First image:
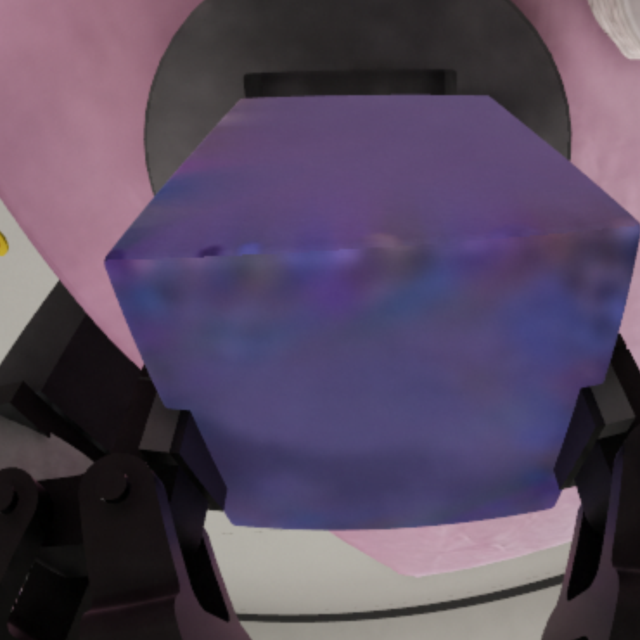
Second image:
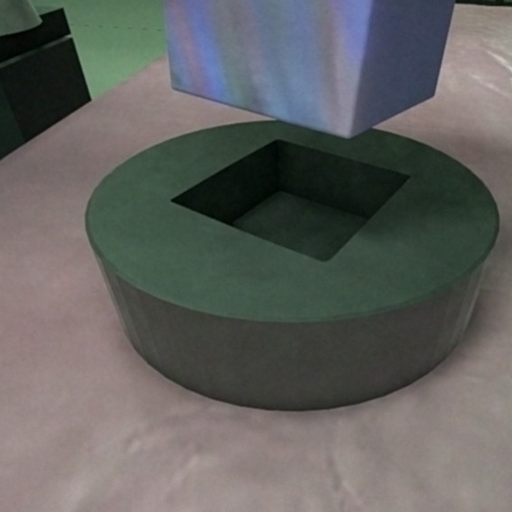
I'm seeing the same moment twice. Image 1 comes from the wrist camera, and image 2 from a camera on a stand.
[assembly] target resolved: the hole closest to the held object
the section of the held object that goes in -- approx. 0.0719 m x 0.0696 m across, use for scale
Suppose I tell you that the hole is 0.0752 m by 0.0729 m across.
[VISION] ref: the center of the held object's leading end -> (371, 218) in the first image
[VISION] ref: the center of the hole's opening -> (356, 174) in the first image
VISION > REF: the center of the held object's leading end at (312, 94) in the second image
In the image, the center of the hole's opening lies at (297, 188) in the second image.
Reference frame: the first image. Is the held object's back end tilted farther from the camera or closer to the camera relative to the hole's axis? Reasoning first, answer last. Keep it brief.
If it were straight, the held object would be seen about 32° from end-on
It's seen about 26° from end-on
Its back end leans 32 - 26 = 6° closer to the camera, so its leading end points farther from the camera
Final answer: closer

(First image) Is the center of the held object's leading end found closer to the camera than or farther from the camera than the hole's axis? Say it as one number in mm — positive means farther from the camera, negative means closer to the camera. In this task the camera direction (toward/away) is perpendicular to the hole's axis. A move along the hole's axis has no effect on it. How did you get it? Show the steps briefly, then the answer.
The first image: leading end at (371, 218), hole at (356, 174)
The second image: leading end at (312, 94), hole at (297, 188)
Let g be the gap along the axis, d the offset away from the first image's camera, and s the offset to the right in the first image
s ≈ 4.8 mm
In the first image it looks 12.4 mm out along the axis: 0.45 g + 0.89 d - 0.03 s = 12.4
In the second image it looks 30.9 mm out along the axis: 0.9 g - 0.36 d - 0.26 s = 30.9
Solving: g = 34.4 mm, d = -3.3 mm
Final answer: -3.3

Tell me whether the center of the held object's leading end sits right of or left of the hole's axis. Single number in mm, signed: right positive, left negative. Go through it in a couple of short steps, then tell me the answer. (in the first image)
Leading end at (371, 218), hole at (356, 174)
Gap along the axis ≈ 34.5 mm
Pushed straight in, it lands at (370, 166)
Its miss has a component of 13.8 px right
Scale that way ≈ 2.86 px/mm
Offset = 13.8 / 2.86 = 4.8 mm
Final answer: 4.8

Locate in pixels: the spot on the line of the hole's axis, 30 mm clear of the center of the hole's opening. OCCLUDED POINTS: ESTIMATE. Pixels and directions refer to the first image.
(354, 219)

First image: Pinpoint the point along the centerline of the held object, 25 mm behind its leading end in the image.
(372, 265)

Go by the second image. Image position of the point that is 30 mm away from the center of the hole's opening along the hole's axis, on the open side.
(295, 108)

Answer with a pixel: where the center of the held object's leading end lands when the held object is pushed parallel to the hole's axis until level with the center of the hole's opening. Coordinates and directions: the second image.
(311, 189)

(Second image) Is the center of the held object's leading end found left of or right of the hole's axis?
right

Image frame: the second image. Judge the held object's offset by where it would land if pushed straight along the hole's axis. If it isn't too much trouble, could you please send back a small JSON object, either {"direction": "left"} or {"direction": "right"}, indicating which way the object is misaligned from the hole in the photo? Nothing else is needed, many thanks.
{"direction": "right"}

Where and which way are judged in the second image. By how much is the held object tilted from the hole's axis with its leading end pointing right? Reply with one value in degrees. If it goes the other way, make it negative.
-3
